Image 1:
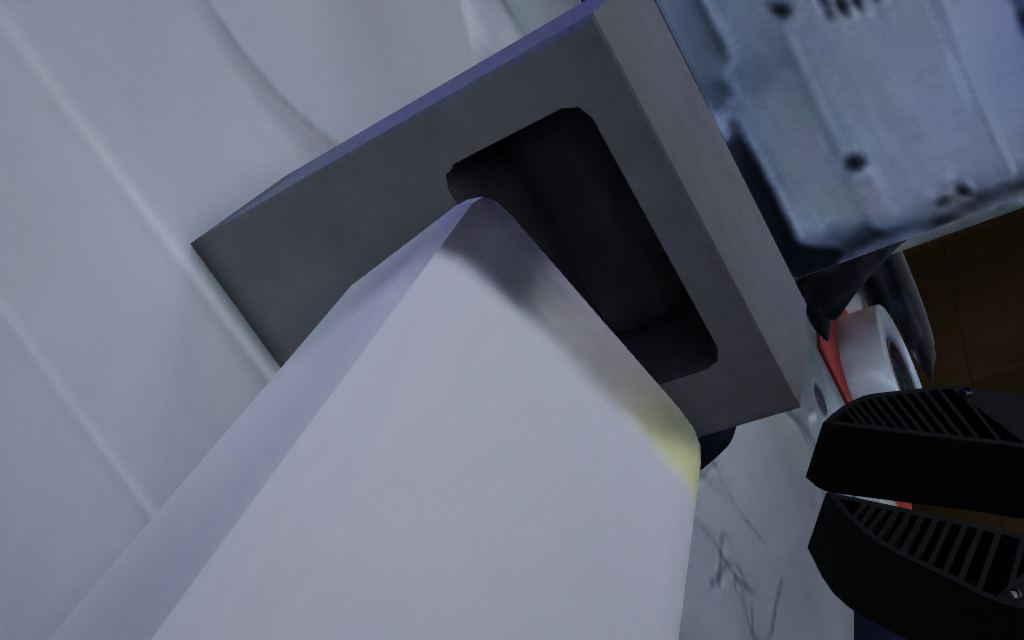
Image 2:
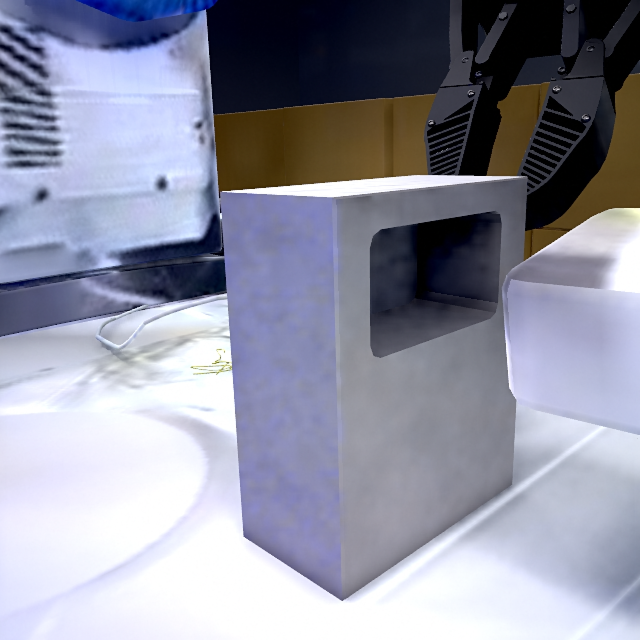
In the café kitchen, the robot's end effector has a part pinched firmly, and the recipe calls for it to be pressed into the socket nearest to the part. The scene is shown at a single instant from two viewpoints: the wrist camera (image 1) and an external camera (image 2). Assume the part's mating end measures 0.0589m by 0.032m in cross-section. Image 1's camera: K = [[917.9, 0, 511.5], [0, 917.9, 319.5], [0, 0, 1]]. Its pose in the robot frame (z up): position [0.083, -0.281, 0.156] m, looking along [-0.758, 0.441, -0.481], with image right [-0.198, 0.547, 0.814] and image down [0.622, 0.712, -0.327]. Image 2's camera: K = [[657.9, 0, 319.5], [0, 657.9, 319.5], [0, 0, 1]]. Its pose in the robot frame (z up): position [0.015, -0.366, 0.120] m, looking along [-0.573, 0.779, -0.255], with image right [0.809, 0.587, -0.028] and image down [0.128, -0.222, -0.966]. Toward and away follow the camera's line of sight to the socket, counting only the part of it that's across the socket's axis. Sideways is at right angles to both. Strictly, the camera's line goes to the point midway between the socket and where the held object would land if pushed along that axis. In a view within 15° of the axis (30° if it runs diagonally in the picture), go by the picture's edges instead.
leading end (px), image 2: (553, 297)
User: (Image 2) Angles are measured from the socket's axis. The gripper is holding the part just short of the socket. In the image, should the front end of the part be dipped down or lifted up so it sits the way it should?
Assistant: up
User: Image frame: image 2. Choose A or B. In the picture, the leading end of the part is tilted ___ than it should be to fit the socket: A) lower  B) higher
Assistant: A
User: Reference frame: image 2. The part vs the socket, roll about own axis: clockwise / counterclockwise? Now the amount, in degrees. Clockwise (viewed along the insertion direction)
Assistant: counterclockwise, 10°
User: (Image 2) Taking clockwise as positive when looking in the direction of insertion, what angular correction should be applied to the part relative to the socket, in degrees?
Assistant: 10°
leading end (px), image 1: (535, 354)
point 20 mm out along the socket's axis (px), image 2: (505, 288)
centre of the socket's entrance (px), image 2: (441, 279)
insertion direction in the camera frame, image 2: [-0.69, -0.17, 0.70]
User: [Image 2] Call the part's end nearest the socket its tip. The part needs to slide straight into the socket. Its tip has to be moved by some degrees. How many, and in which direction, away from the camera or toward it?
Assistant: 2 degrees, away from the camera.
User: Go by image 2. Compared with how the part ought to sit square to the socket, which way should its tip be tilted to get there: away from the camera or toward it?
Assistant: Away from the camera
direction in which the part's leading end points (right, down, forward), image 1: [0.25, -0.50, 0.83]
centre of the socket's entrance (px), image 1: (582, 268)
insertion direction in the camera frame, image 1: [0.29, -0.48, 0.82]
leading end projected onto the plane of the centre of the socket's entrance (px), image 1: (580, 268)
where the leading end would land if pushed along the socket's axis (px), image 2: (441, 280)
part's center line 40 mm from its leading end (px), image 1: (467, 513)
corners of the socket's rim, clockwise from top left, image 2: (369, 231), (502, 209), (497, 316), (370, 361)
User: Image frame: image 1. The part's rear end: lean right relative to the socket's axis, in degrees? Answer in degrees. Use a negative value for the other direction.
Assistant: 3
